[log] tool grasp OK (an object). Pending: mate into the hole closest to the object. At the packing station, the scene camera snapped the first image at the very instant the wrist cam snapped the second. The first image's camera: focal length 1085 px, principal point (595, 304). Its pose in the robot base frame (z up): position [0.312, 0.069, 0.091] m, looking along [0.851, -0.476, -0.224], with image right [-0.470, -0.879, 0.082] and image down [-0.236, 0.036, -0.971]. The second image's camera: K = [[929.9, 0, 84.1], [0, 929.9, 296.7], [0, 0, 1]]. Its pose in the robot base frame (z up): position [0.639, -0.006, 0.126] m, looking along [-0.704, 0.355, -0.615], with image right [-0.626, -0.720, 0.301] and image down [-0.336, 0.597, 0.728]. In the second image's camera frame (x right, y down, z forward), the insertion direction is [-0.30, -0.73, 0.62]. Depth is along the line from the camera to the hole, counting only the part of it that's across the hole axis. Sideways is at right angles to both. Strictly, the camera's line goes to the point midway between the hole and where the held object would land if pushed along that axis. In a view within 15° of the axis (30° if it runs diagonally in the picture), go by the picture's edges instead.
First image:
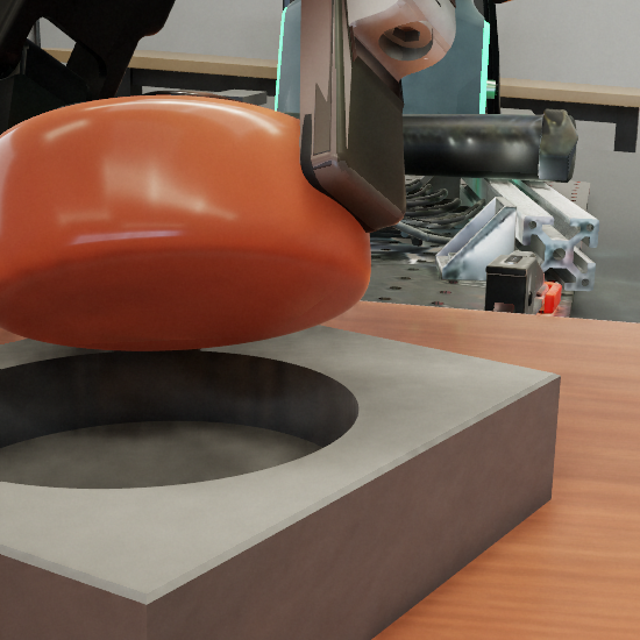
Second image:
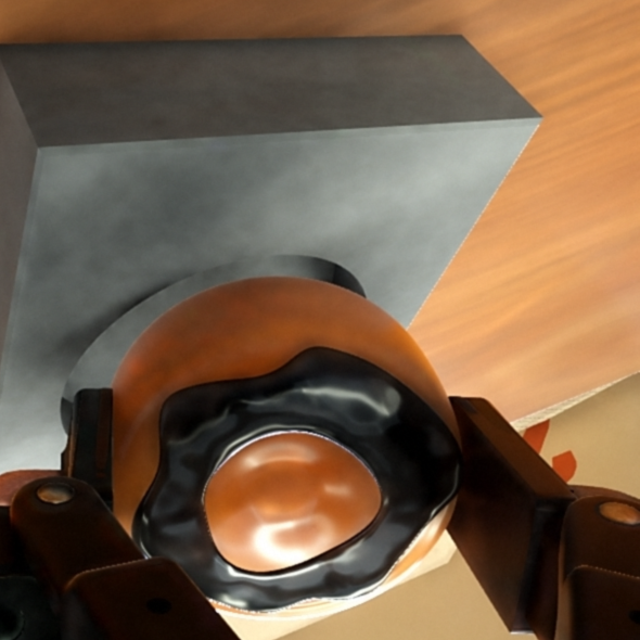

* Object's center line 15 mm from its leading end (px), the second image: (276, 463)
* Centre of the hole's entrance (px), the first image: (148, 407)
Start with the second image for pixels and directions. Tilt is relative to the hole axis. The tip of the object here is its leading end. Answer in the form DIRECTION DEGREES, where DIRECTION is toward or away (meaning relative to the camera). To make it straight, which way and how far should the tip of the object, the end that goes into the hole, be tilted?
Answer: toward 30
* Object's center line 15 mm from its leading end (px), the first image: (179, 219)
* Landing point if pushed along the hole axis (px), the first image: (184, 399)
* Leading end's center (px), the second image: (265, 414)
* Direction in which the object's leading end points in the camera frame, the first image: [0.15, 0.96, -0.25]
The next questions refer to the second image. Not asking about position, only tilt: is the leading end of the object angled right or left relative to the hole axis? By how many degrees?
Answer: 9° right
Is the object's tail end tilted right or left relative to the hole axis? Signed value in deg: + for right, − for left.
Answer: -9
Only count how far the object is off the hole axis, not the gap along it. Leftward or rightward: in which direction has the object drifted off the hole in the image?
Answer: Rightward
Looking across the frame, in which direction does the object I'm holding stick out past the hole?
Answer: To the right.
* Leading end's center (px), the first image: (184, 307)
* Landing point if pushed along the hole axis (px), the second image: (232, 350)
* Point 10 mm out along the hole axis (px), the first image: (148, 346)
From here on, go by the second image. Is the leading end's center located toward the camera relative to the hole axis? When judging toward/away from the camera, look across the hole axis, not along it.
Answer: Yes
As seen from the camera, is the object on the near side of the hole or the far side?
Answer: near
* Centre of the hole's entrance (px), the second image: (216, 371)
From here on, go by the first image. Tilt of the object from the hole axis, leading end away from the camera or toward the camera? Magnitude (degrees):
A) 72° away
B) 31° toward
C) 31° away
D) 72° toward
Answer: B
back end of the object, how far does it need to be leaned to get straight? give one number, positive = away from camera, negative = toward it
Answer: -31°
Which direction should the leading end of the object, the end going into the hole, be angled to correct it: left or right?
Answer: left
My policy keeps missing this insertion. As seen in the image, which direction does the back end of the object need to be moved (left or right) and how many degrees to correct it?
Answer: Right, 2 degrees
